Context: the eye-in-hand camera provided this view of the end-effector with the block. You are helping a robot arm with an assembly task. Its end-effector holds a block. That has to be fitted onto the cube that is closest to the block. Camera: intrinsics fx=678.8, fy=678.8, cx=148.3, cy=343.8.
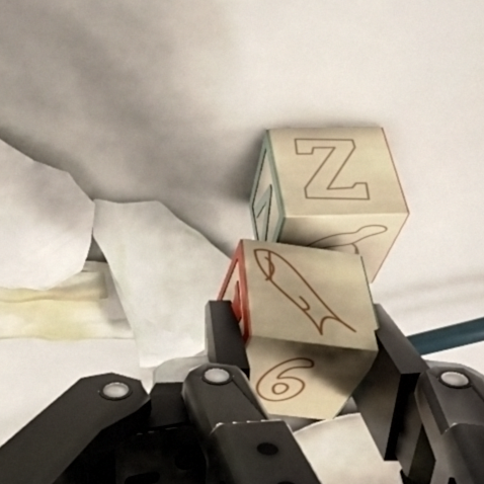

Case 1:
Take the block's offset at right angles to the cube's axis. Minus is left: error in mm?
-13.7 mm

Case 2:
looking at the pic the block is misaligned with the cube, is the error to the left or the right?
to the left

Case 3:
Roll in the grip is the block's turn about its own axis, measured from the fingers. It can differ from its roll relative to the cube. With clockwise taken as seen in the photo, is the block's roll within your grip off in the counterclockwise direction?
No

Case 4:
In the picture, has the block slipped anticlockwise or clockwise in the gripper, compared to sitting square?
clockwise

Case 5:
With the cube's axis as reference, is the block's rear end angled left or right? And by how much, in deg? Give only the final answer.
1° left

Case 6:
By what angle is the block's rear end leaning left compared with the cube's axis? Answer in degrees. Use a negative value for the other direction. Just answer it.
+1

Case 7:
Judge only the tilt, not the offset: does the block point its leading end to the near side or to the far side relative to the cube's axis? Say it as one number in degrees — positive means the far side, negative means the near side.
+9

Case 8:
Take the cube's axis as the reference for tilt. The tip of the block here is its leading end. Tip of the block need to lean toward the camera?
Yes

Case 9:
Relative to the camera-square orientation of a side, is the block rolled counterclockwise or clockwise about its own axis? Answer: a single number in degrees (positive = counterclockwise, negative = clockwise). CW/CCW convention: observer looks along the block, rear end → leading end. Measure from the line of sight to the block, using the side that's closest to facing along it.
-24

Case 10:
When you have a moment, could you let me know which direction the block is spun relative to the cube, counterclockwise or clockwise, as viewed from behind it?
Clockwise

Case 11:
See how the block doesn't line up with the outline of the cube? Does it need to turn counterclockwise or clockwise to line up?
counterclockwise

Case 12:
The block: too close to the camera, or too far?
Too far

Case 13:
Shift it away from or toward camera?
Toward

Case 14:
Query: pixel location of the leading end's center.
(281, 286)

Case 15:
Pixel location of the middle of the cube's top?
(331, 253)

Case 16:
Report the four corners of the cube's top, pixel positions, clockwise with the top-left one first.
(283, 216), (411, 213), (372, 285), (261, 288)

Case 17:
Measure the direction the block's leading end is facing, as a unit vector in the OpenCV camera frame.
[0.02, -0.80, 0.61]

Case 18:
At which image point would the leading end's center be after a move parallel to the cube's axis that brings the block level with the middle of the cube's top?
(278, 267)

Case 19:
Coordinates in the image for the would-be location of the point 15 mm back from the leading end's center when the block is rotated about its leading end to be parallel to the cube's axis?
(291, 336)
